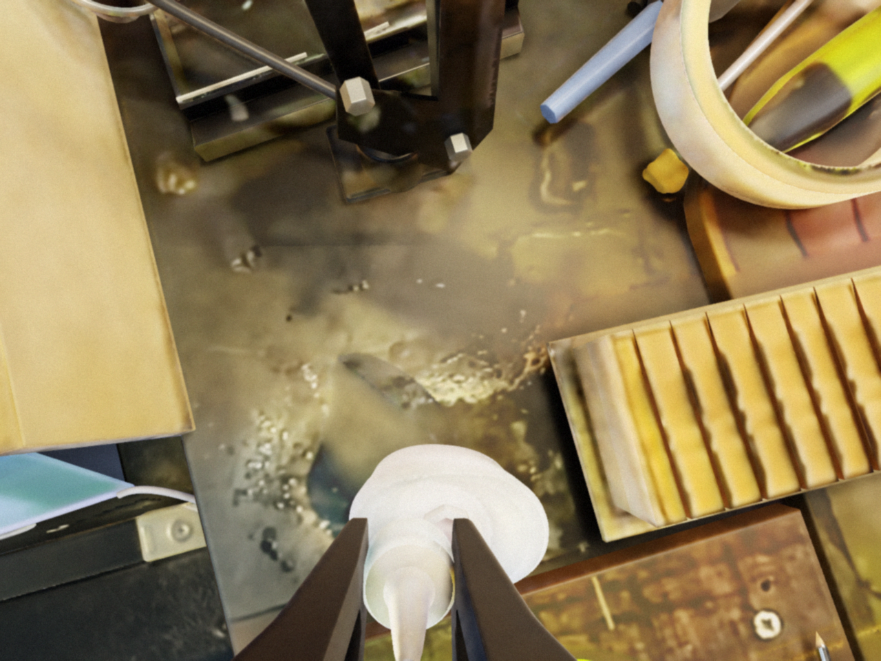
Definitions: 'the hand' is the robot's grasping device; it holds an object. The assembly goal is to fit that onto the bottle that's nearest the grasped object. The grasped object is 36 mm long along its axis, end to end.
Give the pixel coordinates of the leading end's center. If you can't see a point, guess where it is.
[409, 562]
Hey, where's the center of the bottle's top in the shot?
[448, 542]
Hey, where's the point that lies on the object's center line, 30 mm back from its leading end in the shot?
[408, 646]
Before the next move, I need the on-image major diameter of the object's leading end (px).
90 px
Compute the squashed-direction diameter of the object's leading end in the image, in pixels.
88 px
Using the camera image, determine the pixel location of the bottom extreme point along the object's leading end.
[409, 607]
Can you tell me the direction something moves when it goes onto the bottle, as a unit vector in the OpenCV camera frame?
[-0.01, 0.13, 0.99]
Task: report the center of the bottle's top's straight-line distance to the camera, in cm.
12.2 cm
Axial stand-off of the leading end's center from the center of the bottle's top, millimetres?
Unclear from nearly end-on: about 0 to 11 mm. A look from the side would help.
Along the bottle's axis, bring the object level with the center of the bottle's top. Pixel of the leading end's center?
[410, 554]
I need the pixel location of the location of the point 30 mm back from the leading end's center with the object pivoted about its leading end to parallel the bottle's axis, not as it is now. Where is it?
[401, 620]
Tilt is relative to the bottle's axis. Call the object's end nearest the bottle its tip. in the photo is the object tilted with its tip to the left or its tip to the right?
left
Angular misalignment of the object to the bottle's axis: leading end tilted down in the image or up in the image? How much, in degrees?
Up, 6°
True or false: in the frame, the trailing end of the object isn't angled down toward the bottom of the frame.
False
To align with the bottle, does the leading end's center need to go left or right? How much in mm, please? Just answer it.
Right, 7.3 mm
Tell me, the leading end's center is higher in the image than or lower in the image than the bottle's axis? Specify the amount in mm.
Lower, 2.2 mm
